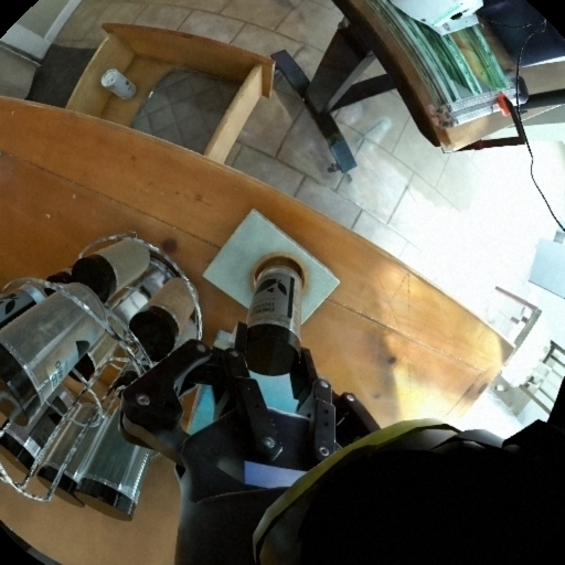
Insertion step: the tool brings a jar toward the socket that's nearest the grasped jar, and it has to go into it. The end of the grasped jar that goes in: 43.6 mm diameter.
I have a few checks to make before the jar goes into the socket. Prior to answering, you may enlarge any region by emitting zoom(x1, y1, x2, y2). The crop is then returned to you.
zoom(220, 240, 390, 410)
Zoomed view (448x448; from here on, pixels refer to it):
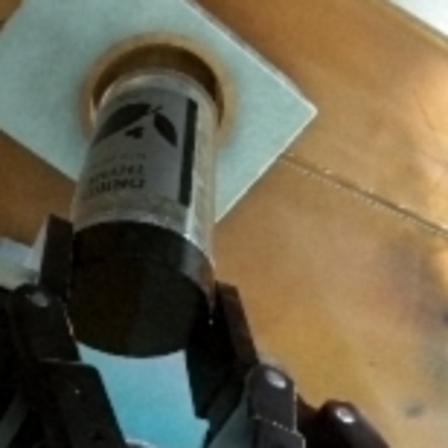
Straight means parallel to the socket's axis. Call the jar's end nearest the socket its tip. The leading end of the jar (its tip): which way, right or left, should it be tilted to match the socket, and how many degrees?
Left, 12°
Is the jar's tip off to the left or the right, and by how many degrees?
The right, 12°
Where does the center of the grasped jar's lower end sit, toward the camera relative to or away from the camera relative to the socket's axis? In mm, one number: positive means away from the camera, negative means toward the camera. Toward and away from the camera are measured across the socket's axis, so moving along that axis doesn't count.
0
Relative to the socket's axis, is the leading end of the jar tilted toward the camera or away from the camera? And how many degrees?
14° toward
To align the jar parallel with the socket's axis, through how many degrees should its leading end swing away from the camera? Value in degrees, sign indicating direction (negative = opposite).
+14
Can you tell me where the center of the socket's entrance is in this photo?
[157, 108]
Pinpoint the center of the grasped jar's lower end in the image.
[158, 116]
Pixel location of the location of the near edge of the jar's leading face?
[144, 66]
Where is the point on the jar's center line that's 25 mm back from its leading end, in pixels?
[151, 159]
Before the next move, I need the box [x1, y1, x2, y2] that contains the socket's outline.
[90, 44, 223, 169]
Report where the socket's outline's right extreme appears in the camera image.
[223, 95]
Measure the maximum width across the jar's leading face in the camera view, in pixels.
117
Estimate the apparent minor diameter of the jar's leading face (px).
95
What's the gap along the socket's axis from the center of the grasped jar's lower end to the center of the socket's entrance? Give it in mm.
Hard to tell at this size: about 0 to 19 mm. A closer look would help.
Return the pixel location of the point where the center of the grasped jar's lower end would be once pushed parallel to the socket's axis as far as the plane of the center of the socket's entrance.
[156, 109]
